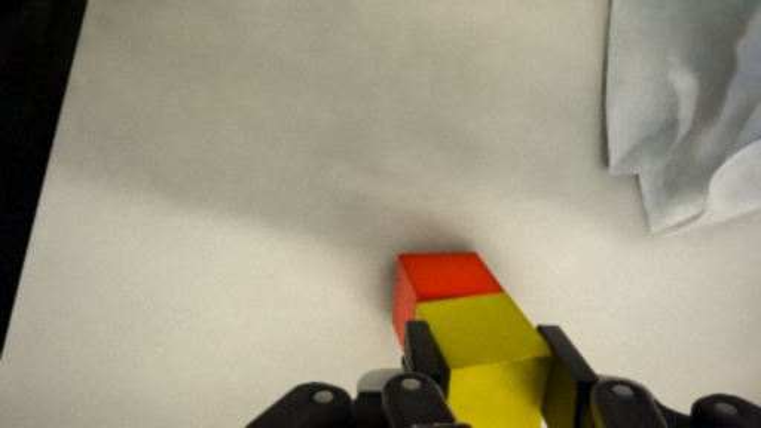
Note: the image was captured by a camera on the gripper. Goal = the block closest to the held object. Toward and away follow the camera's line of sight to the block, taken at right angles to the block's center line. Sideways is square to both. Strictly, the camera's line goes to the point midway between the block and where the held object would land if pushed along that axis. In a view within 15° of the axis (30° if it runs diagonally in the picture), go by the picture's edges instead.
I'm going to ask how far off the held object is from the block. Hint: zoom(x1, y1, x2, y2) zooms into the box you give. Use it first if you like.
zoom(340, 218, 550, 428)
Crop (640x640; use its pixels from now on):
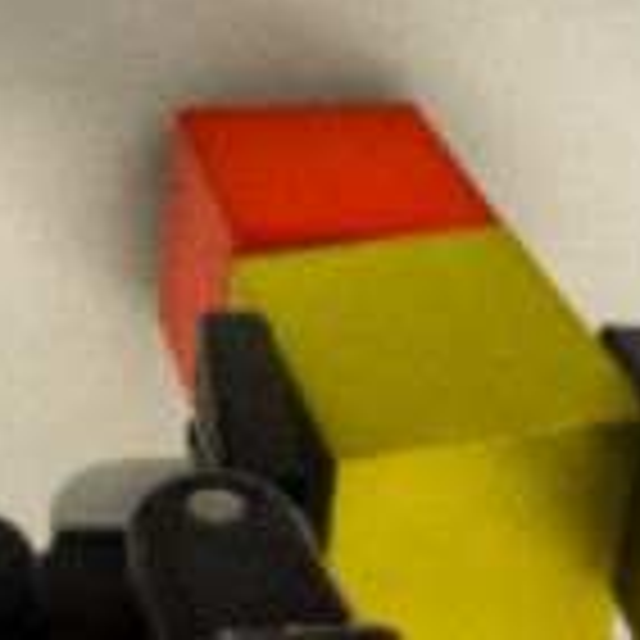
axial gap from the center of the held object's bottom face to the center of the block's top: 4 mm

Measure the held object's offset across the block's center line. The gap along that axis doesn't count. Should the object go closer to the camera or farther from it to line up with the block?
Farther

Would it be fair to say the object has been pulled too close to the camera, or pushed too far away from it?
pulled

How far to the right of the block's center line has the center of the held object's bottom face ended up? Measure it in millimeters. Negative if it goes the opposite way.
0

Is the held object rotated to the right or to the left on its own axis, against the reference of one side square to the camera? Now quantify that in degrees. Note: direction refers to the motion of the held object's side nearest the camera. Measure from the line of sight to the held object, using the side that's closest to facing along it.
right, 28°
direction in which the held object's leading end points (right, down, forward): [-0.24, -0.43, 0.87]
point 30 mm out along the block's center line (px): (469,550)
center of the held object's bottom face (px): (359,361)
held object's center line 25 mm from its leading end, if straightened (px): (448,524)

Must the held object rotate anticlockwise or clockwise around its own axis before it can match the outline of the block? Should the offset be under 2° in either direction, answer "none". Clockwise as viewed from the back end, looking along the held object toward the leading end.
clockwise

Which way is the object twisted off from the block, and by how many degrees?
Counterclockwise, 3°

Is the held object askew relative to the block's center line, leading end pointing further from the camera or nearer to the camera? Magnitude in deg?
nearer, 4°

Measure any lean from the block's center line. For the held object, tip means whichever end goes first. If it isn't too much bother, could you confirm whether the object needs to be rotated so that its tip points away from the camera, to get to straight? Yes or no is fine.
Yes
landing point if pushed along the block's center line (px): (348,340)
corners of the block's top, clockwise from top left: (238,241), (516,228), (475,461), (212,481)
